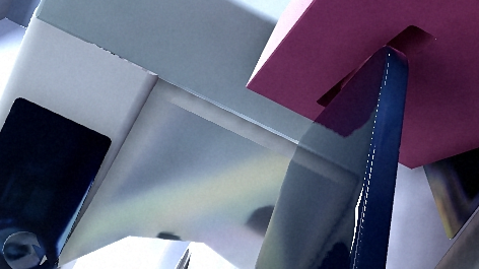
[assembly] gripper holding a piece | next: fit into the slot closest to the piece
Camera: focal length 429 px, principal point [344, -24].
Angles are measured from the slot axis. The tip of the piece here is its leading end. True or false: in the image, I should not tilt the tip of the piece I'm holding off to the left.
True

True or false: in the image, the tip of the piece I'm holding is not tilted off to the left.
False

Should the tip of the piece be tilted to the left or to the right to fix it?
The tip should be tilted to the right.

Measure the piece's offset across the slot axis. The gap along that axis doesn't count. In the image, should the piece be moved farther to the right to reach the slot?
Yes

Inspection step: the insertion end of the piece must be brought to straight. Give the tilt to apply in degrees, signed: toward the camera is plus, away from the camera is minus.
12°

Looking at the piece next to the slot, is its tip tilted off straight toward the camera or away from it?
Its tip is tilted off away from the camera.

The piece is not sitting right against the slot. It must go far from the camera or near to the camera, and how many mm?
Near to the camera, by 3.2 mm.
